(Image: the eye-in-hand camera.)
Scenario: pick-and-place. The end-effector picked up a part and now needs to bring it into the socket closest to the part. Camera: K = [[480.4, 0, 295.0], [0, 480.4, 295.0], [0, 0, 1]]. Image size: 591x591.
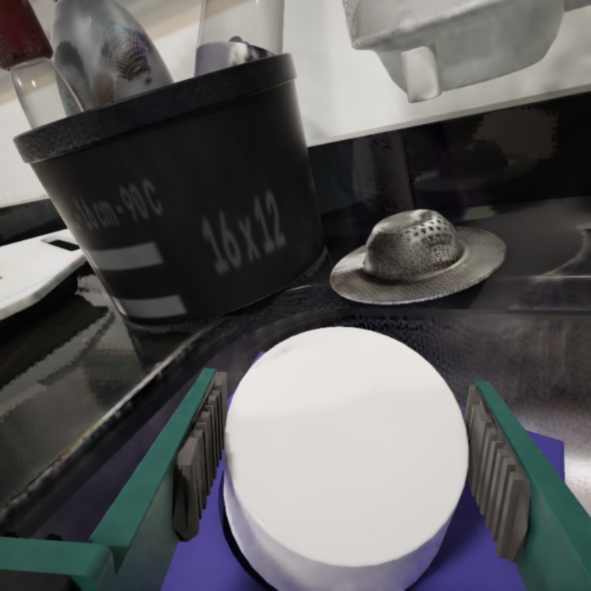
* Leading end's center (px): [335, 477]
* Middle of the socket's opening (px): [326, 488]
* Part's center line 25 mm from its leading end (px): [339, 456]
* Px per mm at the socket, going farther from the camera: 2.4
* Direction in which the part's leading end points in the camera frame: [0.01, 0.58, 0.81]
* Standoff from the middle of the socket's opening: 16.2 mm
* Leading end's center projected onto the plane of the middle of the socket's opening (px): [333, 500]
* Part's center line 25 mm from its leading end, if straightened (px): [339, 436]

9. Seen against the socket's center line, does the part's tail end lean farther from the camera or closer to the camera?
Closer

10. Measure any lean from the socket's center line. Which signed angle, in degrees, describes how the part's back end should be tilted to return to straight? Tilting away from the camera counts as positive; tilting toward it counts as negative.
+16°

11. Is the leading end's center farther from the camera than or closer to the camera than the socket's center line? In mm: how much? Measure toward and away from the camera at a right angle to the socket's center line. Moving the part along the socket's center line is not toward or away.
4.8 mm closer

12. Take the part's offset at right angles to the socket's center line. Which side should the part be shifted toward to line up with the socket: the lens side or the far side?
the far side
